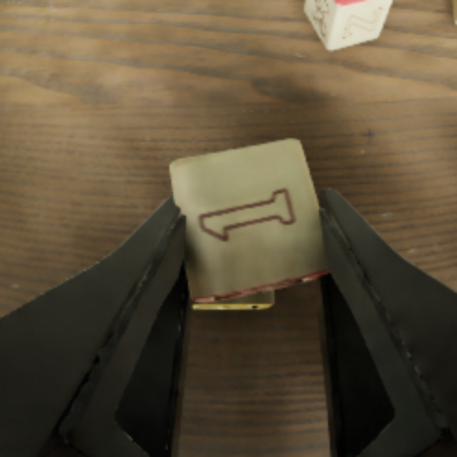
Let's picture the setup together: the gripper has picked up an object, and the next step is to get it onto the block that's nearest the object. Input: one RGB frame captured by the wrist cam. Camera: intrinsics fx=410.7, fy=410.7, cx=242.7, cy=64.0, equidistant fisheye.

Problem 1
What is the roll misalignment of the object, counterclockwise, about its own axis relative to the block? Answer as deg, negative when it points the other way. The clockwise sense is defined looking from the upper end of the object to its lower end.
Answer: 10
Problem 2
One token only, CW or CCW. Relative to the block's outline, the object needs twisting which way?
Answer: CW
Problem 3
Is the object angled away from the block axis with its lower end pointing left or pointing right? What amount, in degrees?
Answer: 0°
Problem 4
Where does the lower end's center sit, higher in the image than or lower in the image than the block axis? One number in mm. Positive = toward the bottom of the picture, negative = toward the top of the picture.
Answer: -2.5
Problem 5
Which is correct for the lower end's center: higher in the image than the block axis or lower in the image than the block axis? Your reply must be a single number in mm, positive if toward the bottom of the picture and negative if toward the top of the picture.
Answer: -2.5
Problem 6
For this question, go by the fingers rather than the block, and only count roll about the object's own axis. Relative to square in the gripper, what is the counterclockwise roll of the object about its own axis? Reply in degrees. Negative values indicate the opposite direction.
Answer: 12
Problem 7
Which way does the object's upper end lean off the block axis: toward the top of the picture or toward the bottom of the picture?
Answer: down
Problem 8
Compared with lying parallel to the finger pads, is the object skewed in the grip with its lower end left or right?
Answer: left
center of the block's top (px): [220, 253]
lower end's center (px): [246, 239]
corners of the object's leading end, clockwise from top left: [184, 197], [284, 178], [311, 280], [203, 303]
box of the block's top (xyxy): [168, 202, 273, 305]
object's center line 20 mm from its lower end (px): [248, 224]
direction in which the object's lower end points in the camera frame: [-0.02, 0.57, 0.82]
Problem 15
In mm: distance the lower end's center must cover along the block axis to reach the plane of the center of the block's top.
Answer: Hard to tell from nearly end-on: probably 2 to 16 mm. A side view would help.
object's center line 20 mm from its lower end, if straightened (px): [248, 221]
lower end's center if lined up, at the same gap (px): [218, 248]
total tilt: 2°
